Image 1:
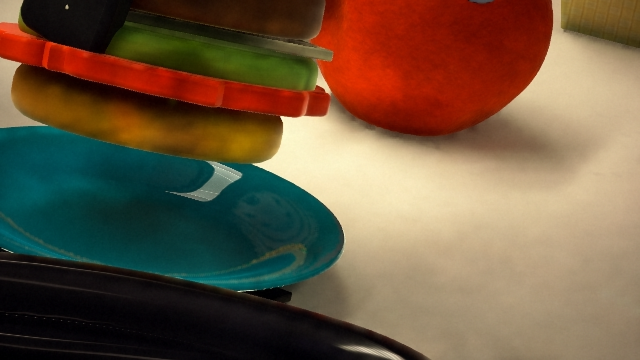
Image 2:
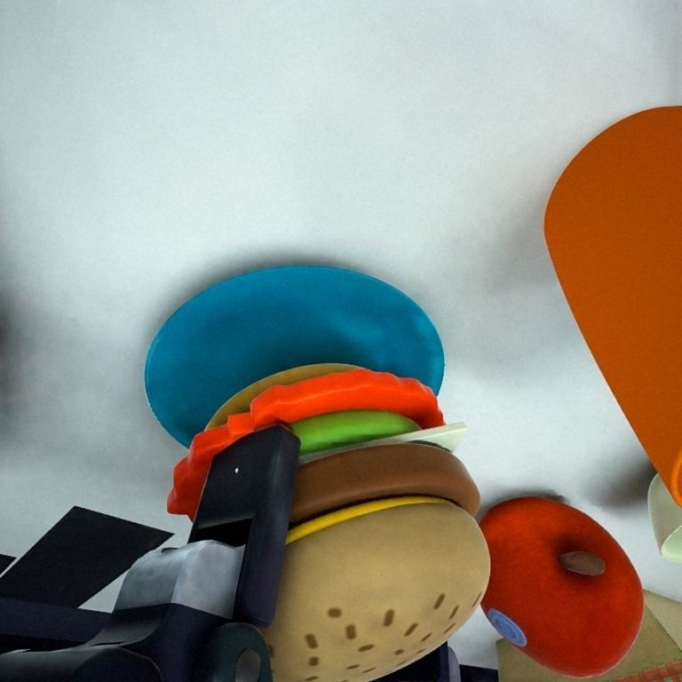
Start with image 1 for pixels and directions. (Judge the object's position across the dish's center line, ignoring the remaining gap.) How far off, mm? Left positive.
1.0 mm
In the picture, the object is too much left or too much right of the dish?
Too much left
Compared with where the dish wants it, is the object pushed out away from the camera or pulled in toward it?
Pulled in
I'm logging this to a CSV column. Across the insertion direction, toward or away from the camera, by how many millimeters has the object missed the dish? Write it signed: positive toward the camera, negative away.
0.8
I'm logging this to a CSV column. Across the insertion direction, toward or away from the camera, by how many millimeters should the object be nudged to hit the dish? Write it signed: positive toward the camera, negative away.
-0.8
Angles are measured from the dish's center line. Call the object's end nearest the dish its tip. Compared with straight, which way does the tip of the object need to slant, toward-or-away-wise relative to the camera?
Away from the camera
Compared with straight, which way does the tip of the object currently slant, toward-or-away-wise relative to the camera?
Toward the camera
